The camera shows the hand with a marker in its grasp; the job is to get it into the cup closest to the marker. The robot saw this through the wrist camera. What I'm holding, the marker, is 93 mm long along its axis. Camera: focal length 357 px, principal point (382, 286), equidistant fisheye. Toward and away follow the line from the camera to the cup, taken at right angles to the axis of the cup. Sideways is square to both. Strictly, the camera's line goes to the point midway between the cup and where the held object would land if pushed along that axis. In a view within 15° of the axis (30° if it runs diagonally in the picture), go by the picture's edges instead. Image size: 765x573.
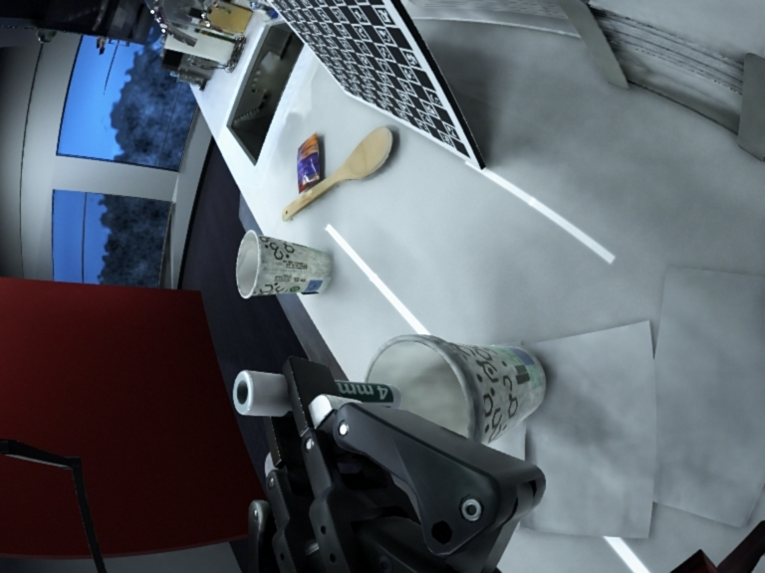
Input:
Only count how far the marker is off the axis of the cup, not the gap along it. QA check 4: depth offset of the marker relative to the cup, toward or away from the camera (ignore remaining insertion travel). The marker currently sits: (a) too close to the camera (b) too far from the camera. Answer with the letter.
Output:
b

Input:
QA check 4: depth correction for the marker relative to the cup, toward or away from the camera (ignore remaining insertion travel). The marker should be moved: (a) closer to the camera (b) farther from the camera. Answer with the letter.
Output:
a

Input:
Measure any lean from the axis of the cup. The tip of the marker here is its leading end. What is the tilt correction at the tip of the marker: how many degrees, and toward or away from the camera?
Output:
10.7° toward the camera

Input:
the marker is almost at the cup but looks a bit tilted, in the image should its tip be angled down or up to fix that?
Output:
its tip should be angled up.

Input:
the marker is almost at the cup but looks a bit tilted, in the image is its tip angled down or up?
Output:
its tip is angled down.

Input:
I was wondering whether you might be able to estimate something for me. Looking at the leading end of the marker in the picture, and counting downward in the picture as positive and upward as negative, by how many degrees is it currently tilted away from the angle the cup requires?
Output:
+7.2°

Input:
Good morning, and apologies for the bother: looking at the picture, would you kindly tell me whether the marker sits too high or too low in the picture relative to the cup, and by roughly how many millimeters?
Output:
Too high, by 9 mm
